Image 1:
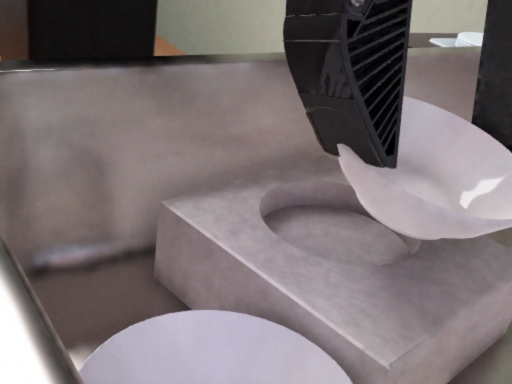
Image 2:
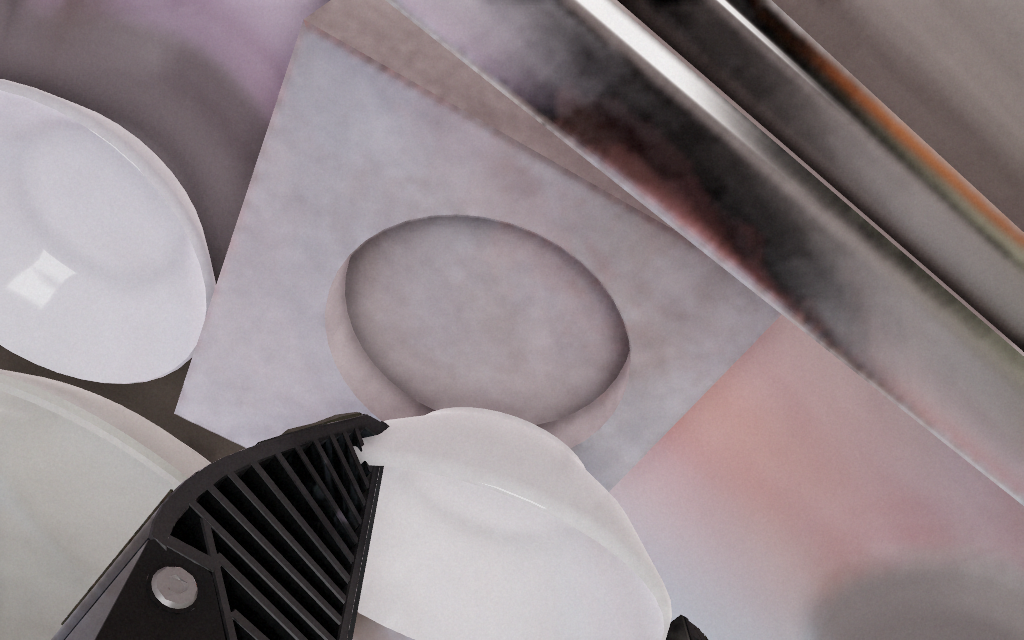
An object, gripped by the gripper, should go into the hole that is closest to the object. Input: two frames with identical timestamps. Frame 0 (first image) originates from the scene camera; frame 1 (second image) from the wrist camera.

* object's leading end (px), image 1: (403, 204)
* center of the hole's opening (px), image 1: (339, 218)
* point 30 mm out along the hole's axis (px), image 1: (358, 139)
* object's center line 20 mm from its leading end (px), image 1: (429, 158)
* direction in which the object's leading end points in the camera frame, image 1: [-0.29, 0.77, 0.57]
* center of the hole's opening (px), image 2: (474, 352)
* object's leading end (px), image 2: (497, 466)
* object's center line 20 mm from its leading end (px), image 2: (465, 562)
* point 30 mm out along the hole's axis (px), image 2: (432, 472)
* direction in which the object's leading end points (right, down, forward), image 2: [0.26, -0.71, 0.65]
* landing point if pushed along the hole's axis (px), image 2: (505, 433)
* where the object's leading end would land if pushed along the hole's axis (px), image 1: (397, 226)
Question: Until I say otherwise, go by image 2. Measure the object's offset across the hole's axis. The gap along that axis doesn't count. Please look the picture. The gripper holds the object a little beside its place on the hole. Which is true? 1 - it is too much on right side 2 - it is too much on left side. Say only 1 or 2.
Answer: 1
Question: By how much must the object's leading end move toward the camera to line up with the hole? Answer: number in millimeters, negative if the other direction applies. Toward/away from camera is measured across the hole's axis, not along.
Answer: 17.7
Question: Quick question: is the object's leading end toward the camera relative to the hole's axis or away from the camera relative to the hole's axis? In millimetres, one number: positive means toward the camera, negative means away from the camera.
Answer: -17.7
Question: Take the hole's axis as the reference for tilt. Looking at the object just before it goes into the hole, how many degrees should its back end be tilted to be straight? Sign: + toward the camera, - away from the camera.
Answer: +12°
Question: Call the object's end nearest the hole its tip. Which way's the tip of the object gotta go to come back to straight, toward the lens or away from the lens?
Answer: Away
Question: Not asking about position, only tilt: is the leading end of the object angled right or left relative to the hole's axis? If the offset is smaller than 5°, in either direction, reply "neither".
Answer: neither
